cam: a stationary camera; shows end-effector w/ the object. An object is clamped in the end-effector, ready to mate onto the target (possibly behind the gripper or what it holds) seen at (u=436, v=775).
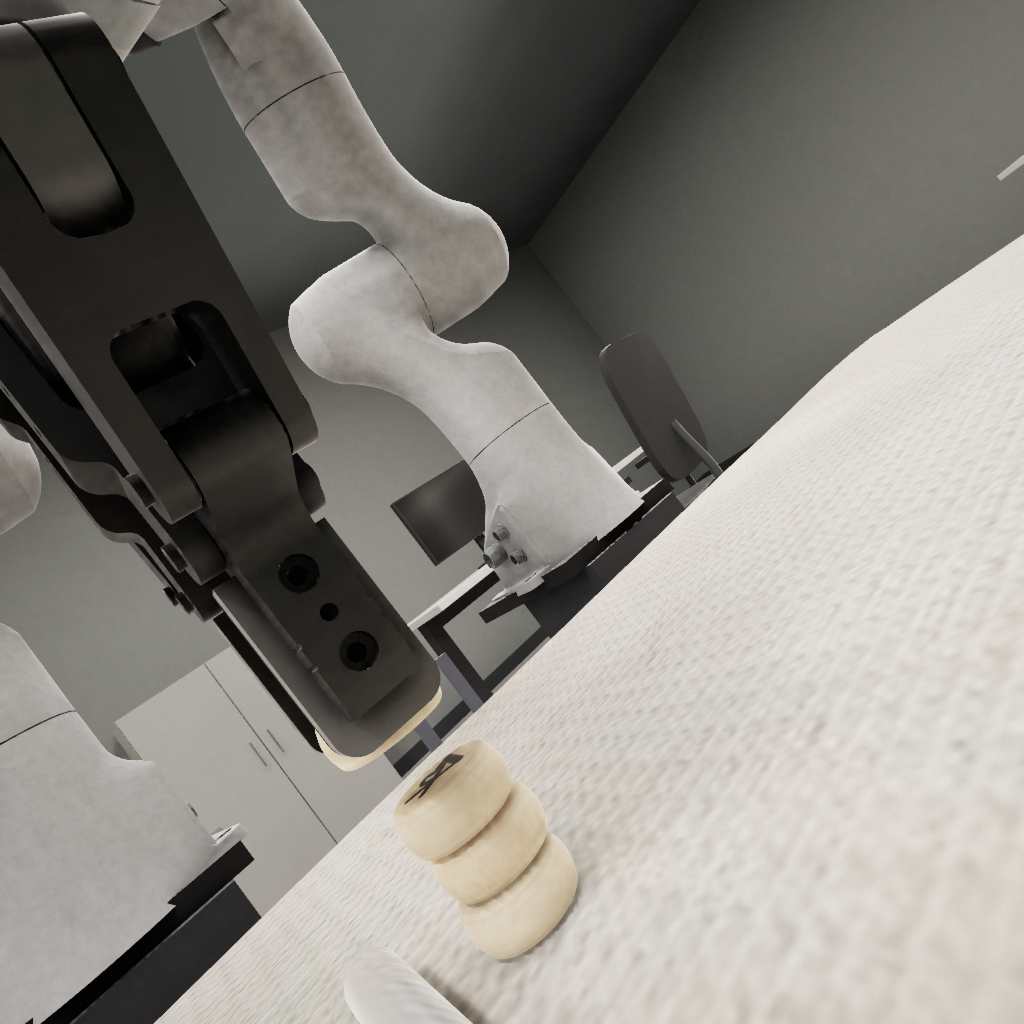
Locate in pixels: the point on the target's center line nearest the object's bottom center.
(399, 726)
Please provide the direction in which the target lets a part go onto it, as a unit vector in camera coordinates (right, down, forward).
[0.60, 0.80, -0.02]
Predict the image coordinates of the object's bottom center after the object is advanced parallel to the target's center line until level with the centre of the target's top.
(434, 785)
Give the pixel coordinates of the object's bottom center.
(396, 733)
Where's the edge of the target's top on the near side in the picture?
(444, 785)
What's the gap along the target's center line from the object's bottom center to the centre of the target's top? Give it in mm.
12.6 mm
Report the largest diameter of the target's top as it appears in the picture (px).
120 px
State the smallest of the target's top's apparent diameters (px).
24 px
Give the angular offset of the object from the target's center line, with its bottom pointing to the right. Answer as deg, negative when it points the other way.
-1
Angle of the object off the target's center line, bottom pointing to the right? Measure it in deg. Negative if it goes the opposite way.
-1
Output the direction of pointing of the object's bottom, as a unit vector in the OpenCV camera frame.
[0.59, 0.81, -0.02]
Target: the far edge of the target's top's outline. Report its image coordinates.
(429, 766)
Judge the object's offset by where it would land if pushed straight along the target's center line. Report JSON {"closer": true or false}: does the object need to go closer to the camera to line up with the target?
{"closer": false}
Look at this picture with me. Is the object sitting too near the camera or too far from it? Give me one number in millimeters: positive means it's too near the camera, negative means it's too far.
+5.8 mm
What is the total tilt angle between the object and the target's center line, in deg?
1 deg
